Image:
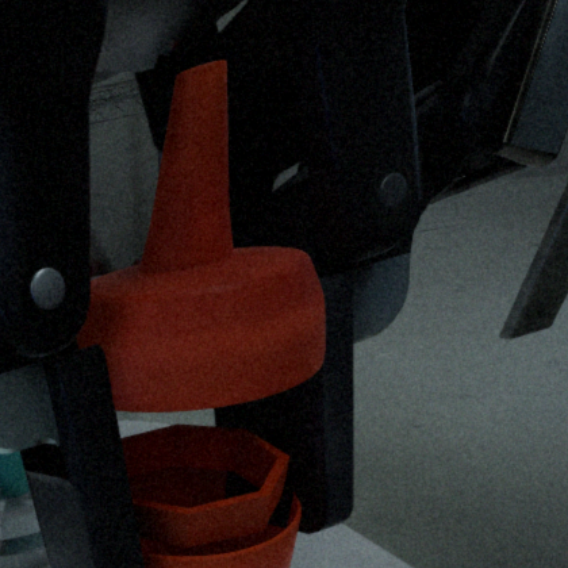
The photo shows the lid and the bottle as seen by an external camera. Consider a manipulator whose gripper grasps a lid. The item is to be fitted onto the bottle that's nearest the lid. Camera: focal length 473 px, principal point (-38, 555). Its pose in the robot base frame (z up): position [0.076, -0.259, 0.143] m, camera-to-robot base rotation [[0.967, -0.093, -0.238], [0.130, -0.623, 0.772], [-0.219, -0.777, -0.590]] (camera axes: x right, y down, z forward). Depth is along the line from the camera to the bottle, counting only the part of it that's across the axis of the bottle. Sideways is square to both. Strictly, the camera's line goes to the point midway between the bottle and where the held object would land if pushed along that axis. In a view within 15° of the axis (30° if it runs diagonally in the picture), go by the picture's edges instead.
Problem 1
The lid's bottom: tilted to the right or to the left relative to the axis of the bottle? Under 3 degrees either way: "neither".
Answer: neither
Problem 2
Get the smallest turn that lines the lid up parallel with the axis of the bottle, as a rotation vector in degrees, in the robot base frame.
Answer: [0, -1, 0]
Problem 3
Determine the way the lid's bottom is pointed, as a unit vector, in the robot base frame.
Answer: [-0.02, 0.00, -1.00]
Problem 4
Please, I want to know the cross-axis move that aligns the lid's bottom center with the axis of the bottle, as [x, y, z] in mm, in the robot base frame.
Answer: [1.1, -2.4, 0.0]
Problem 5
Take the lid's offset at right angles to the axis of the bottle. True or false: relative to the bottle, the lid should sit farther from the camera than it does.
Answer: False
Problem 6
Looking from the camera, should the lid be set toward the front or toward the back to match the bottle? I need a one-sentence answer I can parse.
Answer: It should be set toward the front.
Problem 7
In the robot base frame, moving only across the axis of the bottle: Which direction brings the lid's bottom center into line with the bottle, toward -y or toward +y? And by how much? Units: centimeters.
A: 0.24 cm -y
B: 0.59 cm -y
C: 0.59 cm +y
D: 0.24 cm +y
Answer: A
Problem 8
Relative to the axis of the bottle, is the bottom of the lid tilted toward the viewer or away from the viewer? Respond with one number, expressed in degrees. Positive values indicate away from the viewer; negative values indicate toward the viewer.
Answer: -0.4
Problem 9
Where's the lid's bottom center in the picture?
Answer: (176, 368)
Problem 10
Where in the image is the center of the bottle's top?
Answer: (183, 462)
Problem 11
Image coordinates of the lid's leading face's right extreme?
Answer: (321, 356)
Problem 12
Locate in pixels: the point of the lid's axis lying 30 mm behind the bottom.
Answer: (194, 96)
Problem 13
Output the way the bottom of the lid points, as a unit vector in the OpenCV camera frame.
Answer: [0.20, 0.78, 0.59]
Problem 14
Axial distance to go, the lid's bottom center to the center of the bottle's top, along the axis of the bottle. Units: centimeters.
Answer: 1.46 cm
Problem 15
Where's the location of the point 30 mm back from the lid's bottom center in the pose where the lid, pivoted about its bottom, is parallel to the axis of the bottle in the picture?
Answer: (190, 97)
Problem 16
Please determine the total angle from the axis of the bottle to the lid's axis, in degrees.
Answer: 1.0 degrees
